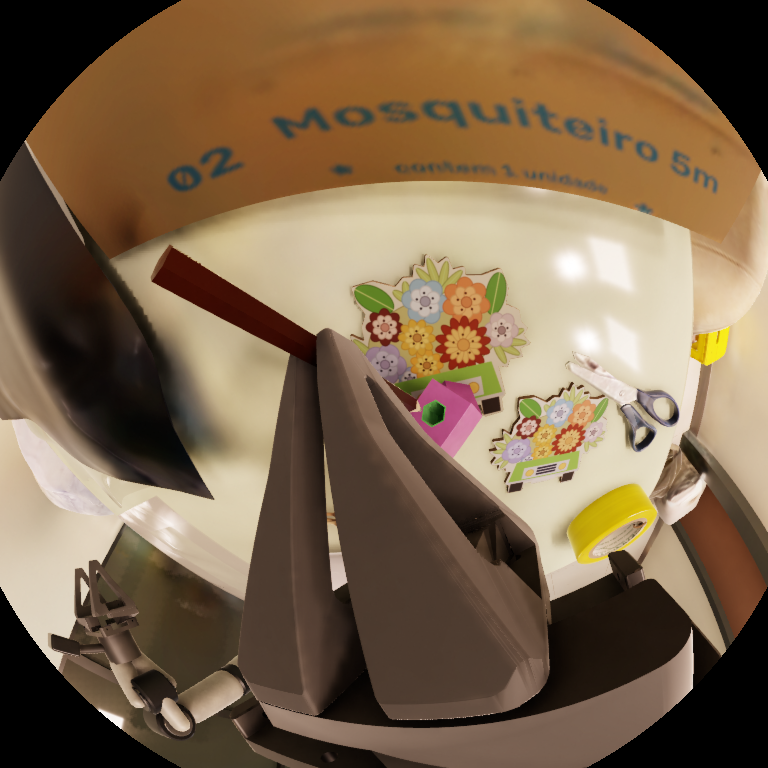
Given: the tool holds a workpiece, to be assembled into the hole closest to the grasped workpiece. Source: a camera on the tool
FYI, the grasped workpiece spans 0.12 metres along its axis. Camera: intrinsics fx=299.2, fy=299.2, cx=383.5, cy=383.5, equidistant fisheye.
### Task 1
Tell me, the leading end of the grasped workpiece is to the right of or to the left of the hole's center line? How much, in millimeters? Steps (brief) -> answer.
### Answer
Leading end at [421, 410], hole at [433, 413]
Gap along the axis ≈ 4.7 mm
Pushed straight in, it lands at [424, 412]
Its miss has a component of 8.9 px to the left
Scale that way ≈ 1.98 px/mm
Offset = 8.9 / 1.98 = 4.5 mm
Answer: Left, 4.5 mm
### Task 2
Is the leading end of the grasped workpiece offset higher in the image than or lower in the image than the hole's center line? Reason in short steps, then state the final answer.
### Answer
Leading end at [421, 410], hole at [433, 413]
Gap along the axis ≈ 4.7 mm
Pushed straight in, it lands at [424, 412]
Its miss has a component of 1.9 px toward the top of the picture
Scale that way ≈ 2.03 px/mm
Offset = 1.9 / 2.03 = 0.9 mm
Answer: Higher
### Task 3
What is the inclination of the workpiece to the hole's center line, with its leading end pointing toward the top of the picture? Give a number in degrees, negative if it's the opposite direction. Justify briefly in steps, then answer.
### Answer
Leading end at [421, 410]
50 mm back along its center line: [366, 379]
If it were straight, that would be at [365, 376]
The difference has a component of 3.8 px toward the bottom of the picture
At about 2.9 px/mm, that's 3.8 / 2.9 = 1.3 mm
Its rear end leans asin(1.3 / 50) = 1° that way, so its leading end points toward the top of the picture
Answer: 1
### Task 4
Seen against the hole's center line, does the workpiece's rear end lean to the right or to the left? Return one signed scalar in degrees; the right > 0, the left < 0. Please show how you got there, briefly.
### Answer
Leading end at [421, 410]
50 mm back along its center line: [366, 379]
If it were straight, that would be at [365, 376]
The difference has a component of 1.4 px to the right
At about 2.71 px/mm, that's 1.4 / 2.71 = 0.5 mm
Its rear end leans asin(0.5 / 50) = 1° that way, so its leading end points to the left
Answer: 1
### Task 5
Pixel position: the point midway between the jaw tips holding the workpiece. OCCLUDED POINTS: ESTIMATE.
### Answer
[322, 345]
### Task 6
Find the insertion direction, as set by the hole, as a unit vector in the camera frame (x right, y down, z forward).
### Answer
[0.47, 0.30, 0.83]
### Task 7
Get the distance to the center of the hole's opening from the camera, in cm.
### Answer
14.3 cm
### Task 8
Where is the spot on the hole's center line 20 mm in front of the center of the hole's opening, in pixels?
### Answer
[418, 403]
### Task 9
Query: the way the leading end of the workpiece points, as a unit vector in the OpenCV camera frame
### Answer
[0.46, 0.27, 0.85]
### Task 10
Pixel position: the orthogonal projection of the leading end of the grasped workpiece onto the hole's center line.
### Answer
[430, 411]
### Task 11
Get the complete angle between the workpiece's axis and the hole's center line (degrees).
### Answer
2 deg
